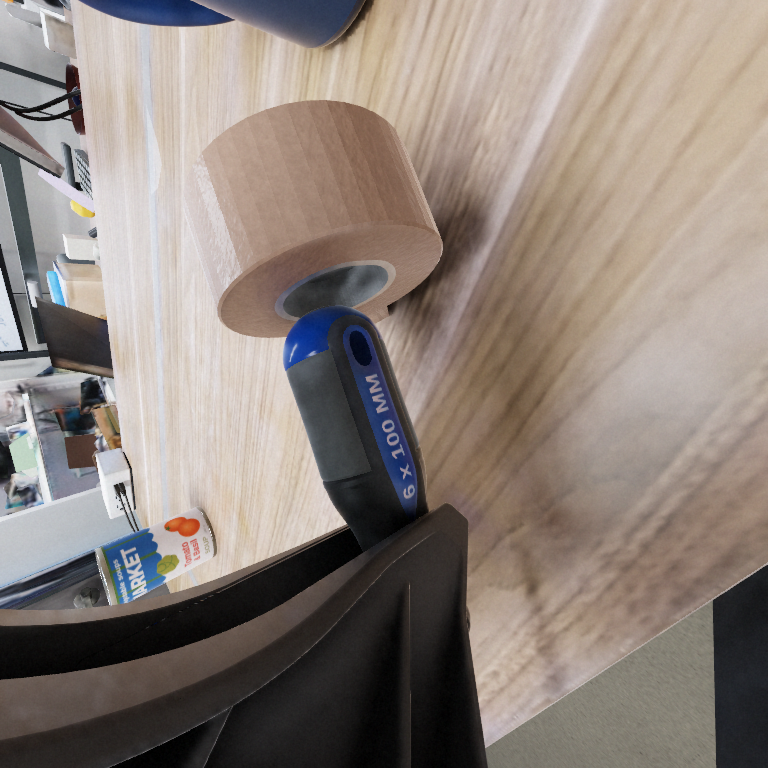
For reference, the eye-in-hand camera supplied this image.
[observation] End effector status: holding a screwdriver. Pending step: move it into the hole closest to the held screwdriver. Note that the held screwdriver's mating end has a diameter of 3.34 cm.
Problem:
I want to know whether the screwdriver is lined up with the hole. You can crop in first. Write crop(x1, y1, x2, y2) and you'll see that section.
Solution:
crop(140, 100, 560, 520)
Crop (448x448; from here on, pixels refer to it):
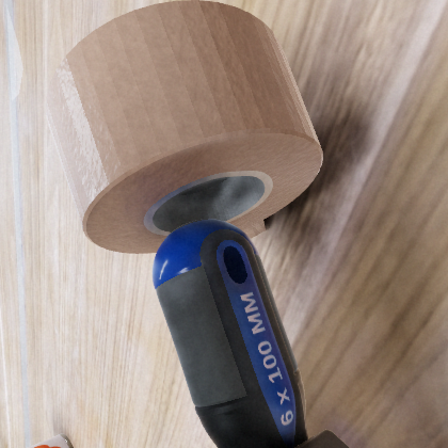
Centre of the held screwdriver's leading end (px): (192, 226)
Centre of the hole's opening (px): (210, 207)
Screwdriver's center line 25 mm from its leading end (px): (218, 301)
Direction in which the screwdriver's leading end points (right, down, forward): [-0.33, -0.94, 0.05]
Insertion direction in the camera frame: [-0.34, -0.94, 0.08]
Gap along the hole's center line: 1.6 mm
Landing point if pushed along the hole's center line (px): (191, 221)
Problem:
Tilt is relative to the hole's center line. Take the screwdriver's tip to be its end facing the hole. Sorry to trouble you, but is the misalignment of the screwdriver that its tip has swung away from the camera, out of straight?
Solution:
No
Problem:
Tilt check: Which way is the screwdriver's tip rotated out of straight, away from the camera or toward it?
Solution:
The tip is rotated 1.6° toward the camera.
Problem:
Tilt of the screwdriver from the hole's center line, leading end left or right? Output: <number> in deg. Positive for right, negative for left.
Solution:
0.6
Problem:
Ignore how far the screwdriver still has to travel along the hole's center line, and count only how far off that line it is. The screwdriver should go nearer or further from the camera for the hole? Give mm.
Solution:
Nearer, 6.3 mm.
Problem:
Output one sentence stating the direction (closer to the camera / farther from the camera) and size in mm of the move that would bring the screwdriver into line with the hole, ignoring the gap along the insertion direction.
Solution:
Move it 6.3 mm closer to the camera.
